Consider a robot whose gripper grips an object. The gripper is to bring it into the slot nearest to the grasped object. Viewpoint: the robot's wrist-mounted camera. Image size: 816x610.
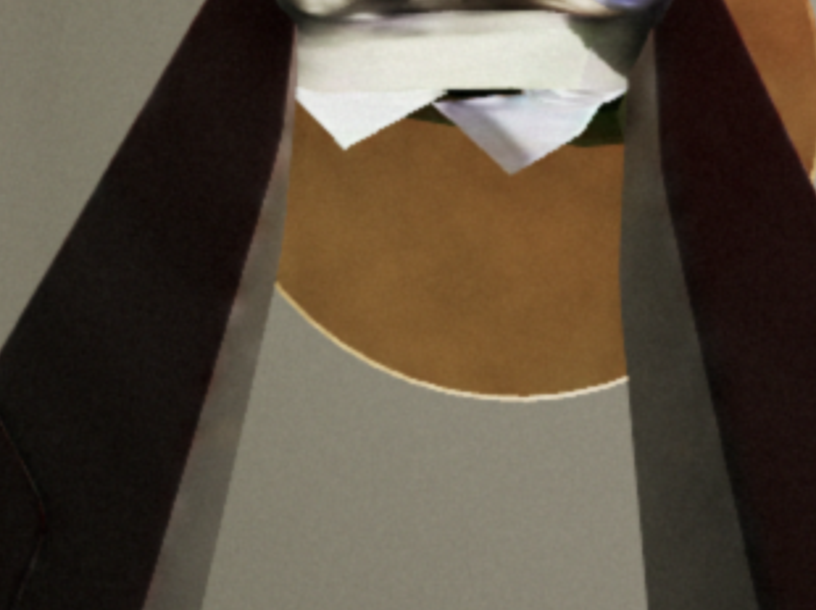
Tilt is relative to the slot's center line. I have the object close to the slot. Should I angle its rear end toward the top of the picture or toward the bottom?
Bottom
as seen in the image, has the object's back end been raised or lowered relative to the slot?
it's been raised.
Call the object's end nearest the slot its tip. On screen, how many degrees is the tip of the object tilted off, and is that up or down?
21.7°, down
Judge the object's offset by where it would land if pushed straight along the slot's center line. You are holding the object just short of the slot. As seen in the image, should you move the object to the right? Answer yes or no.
Yes
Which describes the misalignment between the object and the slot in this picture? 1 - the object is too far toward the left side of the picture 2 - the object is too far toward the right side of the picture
1
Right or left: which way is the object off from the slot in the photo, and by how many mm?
Left, 7.2 mm
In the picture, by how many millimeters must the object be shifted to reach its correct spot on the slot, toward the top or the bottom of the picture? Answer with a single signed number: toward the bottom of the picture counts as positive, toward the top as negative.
-1.2 mm
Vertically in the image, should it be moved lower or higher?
Higher
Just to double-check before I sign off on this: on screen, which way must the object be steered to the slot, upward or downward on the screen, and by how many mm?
Upward, 1.2 mm
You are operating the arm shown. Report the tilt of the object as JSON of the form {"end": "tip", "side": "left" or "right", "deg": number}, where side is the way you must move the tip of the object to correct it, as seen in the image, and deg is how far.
{"end": "tip", "side": "right", "deg": 3.9}
